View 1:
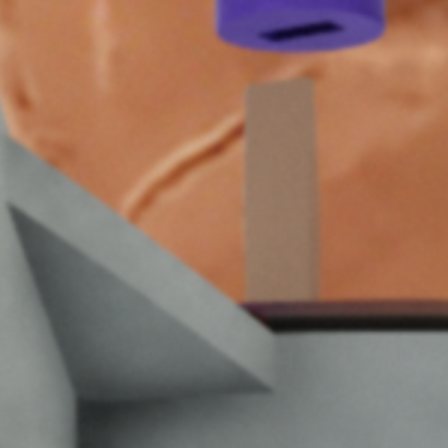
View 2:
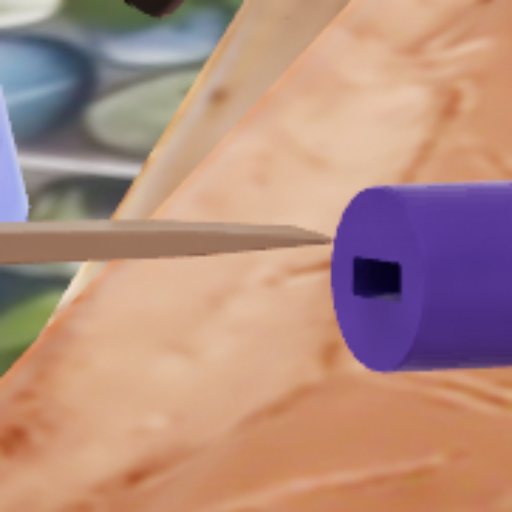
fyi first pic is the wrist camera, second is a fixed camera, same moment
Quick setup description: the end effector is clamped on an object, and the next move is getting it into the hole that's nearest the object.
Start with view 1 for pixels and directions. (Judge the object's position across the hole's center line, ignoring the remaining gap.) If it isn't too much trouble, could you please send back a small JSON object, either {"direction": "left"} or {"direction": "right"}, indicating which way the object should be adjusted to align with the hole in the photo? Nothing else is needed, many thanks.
{"direction": "right"}

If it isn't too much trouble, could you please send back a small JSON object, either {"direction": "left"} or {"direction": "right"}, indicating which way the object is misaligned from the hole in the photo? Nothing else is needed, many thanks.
{"direction": "left"}

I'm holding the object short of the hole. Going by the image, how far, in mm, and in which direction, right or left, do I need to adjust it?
2.4 mm, right

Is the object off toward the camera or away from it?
toward

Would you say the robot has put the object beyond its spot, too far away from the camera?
No
